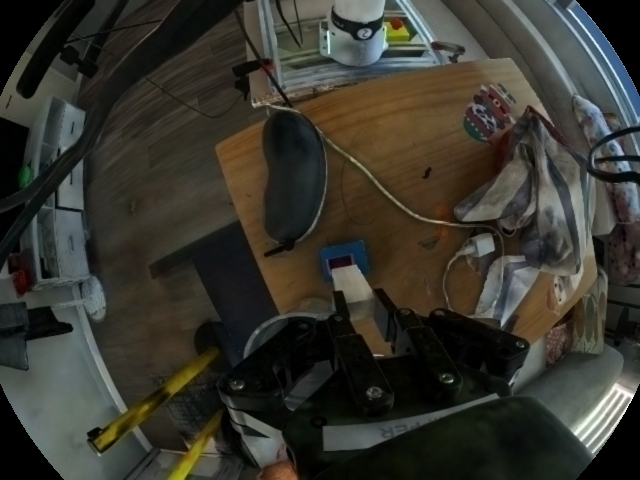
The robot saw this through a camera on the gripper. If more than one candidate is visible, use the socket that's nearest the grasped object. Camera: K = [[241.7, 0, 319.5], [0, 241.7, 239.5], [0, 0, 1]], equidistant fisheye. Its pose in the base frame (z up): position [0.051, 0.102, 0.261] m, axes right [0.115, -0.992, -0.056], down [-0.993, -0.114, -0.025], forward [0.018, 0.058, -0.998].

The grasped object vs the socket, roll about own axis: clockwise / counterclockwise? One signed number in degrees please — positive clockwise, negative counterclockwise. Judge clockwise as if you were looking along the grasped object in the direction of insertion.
3

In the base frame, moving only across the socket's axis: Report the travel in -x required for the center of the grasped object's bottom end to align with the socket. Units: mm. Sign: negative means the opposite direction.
-7

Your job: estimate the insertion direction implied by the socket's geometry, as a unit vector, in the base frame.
[0.00, 0.00, -1.00]

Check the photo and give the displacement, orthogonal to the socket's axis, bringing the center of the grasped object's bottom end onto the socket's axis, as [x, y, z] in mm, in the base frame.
[6.8, 4.1, 0.0]

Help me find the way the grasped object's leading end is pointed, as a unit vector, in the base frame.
[0.21, 0.12, -0.97]

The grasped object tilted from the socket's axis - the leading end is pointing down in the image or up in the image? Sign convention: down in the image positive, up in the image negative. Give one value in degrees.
-13

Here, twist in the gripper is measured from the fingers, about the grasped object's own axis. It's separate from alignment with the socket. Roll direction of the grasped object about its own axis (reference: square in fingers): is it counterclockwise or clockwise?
counterclockwise

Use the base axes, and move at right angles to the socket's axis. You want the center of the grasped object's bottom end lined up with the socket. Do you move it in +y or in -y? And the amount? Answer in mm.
4 mm +y

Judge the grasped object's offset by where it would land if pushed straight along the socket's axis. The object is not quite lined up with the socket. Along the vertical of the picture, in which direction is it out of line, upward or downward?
Downward

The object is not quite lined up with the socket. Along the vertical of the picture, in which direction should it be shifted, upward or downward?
Upward

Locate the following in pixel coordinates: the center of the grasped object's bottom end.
(344, 273)

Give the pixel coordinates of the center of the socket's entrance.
(340, 264)

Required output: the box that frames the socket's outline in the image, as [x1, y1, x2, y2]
[327, 254, 354, 274]

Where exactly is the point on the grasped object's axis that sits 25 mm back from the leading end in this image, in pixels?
(348, 283)

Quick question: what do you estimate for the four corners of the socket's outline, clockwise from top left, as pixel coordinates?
(327, 259), (351, 254), (354, 269), (330, 274)

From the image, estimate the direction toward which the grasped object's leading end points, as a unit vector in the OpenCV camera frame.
[-0.04, -0.20, 0.98]

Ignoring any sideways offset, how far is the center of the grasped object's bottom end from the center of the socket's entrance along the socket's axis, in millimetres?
Unclear from nearly end-on: about 7 to 33 mm. A look from the side would help.

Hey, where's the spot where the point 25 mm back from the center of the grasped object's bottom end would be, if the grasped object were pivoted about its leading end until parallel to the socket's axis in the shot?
(346, 277)

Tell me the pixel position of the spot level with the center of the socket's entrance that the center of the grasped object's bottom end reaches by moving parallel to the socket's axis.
(344, 271)
